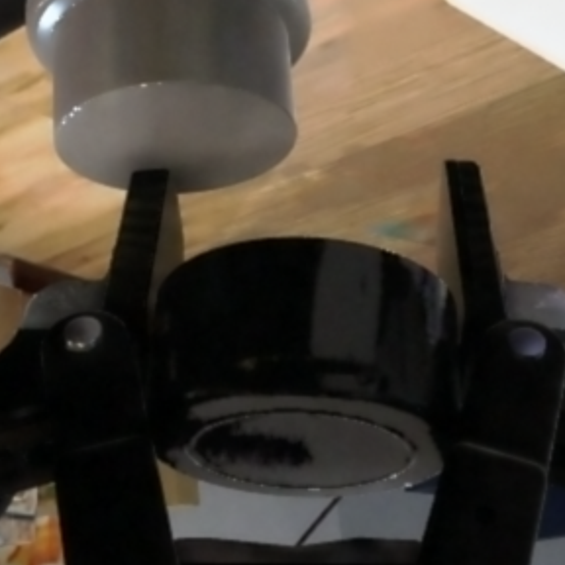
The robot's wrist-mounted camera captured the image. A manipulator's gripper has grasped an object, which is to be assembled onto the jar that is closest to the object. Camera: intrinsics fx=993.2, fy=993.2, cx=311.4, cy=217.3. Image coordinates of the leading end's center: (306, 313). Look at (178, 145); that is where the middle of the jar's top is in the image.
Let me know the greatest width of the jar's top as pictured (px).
246

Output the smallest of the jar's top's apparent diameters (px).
111

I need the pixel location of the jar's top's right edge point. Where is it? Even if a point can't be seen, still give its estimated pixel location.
(299, 136)

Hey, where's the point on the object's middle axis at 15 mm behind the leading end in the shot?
(302, 407)

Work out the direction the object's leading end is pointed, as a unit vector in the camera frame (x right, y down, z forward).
[0.03, -0.84, 0.54]

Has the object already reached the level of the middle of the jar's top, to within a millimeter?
no

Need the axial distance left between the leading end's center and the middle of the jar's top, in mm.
29.8

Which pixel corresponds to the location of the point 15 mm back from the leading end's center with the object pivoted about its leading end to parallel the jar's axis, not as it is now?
(316, 412)

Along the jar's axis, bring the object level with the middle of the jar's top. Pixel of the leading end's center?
(288, 137)

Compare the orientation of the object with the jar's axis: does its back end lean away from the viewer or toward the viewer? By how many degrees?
10 degrees toward

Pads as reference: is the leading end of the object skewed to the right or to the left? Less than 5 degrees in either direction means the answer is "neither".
neither
